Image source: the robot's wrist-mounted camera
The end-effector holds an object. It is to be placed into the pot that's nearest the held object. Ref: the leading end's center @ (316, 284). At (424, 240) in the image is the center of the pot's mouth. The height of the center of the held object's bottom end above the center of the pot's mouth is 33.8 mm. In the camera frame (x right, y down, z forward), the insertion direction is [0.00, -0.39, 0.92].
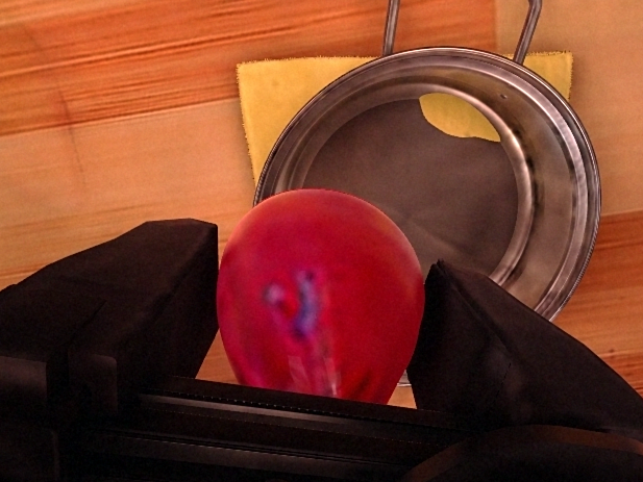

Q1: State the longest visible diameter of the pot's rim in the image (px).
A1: 352
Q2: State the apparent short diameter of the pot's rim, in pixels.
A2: 315
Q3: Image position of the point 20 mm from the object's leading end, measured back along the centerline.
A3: (318, 323)
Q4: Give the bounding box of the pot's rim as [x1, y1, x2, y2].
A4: [256, 53, 594, 382]
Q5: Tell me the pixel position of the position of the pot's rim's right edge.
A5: (596, 189)
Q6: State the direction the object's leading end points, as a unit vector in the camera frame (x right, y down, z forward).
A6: [-0.06, -0.38, 0.92]
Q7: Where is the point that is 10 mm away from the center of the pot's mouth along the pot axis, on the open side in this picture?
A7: (431, 250)
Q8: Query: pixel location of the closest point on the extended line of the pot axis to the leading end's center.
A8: (452, 281)
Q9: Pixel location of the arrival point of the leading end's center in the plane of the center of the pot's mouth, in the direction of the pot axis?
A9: (321, 243)
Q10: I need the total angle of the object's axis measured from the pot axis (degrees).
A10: 3
